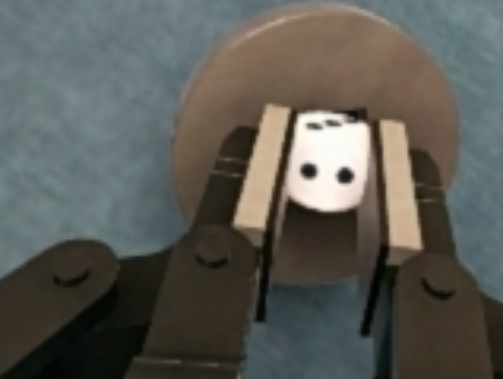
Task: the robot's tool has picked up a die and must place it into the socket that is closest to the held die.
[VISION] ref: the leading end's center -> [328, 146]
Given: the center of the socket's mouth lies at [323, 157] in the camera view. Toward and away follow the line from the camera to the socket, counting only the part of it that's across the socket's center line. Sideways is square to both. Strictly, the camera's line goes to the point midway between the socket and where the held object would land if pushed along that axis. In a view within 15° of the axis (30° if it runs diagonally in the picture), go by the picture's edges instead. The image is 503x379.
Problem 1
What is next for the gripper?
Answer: Swing the die's tail end 10.3° right and 10.4° away from the camera, pivoting on its leading end. Roll it 10.8° counterclockwise, as seen from its tail end. Shift the die 2.2 mm left and 3.4 mm away from the camera. Then push it straight in.

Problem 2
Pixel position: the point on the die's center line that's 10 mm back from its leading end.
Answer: [327, 162]

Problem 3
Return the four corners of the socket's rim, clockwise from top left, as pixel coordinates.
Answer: [273, 118], [367, 107], [369, 192], [279, 206]

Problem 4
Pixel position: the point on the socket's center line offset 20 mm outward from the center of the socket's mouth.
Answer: [343, 197]

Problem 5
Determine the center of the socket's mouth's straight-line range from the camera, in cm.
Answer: 14.4 cm

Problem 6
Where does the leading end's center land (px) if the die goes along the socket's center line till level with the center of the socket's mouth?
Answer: [325, 141]

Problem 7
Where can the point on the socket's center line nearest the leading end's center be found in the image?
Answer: [326, 163]

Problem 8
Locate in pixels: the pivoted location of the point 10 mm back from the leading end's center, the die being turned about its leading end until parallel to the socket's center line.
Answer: [338, 165]
